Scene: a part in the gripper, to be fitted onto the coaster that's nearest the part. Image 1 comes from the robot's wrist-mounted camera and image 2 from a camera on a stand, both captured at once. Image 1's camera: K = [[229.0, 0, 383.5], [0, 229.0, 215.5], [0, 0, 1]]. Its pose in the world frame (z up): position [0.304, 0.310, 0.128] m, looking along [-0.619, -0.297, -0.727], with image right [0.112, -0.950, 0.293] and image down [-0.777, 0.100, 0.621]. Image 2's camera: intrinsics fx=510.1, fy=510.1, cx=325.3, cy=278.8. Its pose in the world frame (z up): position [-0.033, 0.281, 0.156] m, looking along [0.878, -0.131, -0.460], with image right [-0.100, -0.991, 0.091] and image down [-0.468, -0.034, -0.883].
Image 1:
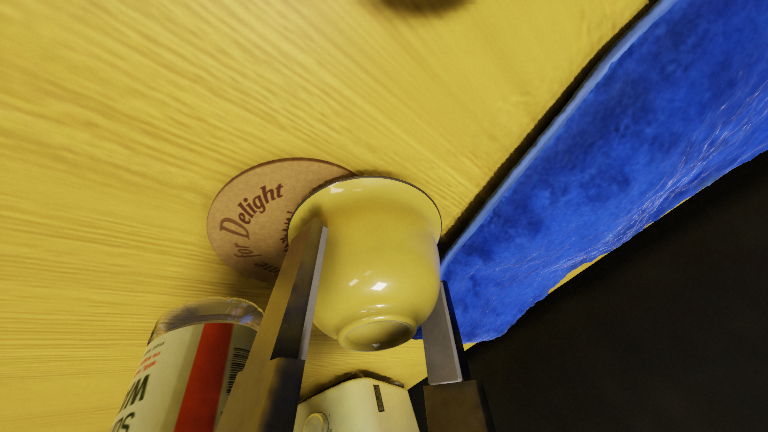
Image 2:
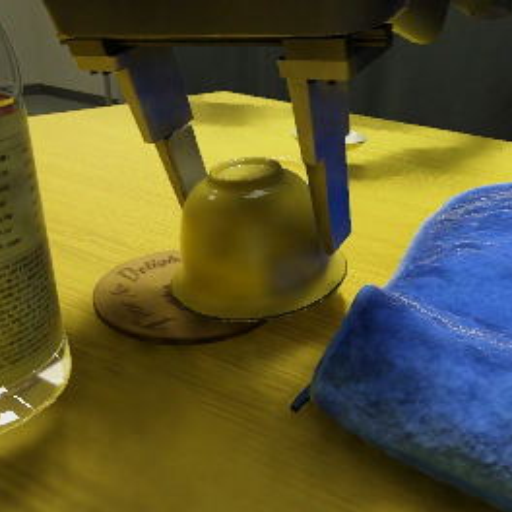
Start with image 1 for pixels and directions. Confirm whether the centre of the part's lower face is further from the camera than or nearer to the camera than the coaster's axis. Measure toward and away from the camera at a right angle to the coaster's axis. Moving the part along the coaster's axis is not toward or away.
Further
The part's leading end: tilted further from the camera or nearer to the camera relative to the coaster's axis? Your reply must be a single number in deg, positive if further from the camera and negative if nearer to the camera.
-1
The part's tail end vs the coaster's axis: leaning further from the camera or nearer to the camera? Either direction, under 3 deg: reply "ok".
ok
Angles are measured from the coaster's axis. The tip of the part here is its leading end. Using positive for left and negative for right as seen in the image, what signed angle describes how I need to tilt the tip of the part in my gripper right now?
9°
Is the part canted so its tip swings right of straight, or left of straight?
Right
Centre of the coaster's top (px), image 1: [305, 235]
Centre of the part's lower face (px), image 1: [367, 239]
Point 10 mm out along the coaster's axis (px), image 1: [306, 248]
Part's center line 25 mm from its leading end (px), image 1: [371, 275]
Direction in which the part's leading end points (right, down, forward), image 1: [-0.14, -0.66, 0.74]
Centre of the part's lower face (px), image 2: [260, 272]
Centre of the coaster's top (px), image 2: [191, 286]
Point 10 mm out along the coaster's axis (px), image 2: [191, 269]
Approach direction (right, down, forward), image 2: [-0.09, 0.88, 0.46]
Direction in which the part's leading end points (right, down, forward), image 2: [0.06, 0.86, 0.51]
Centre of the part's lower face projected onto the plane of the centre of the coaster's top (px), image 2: [259, 288]
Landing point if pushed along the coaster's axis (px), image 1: [363, 229]
